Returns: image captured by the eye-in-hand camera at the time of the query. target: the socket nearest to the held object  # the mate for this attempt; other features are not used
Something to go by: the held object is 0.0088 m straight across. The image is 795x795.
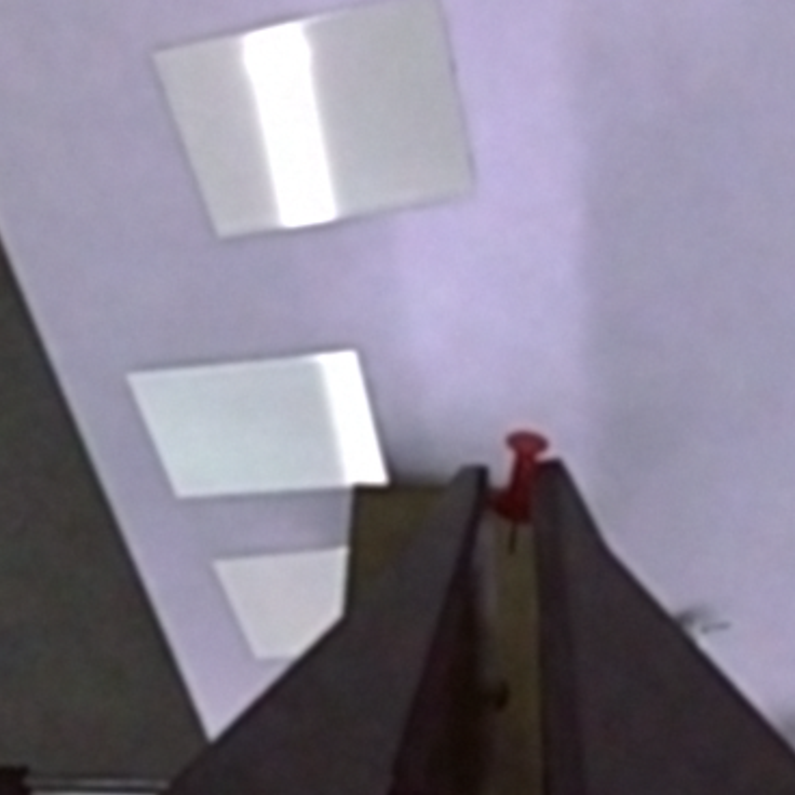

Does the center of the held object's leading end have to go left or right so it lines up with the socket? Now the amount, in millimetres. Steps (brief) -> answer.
Leading end at (510, 557), socket at (480, 690)
Gap along the axis ≈ 34.7 mm
Pushed straight in, it lands at (490, 699)
Its miss has a component of 10.8 px right
Scale that way ≈ 5.36 px/mm
Offset = 10.8 / 5.36 = 2.0 mm
Answer: 2.0 mm left
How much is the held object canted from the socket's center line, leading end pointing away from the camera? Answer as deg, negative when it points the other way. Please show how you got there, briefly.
If it were straight, the held object would be seen about 49° from end-on
It's seen about 54° from end-on
Its back end leans 54 - 49 = 5° farther from the camera, so its leading end points closer to the camera
Answer: -5
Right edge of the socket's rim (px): (510, 696)
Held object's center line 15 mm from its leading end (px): (521, 479)
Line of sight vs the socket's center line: 40 degrees
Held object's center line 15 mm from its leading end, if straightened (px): (521, 483)
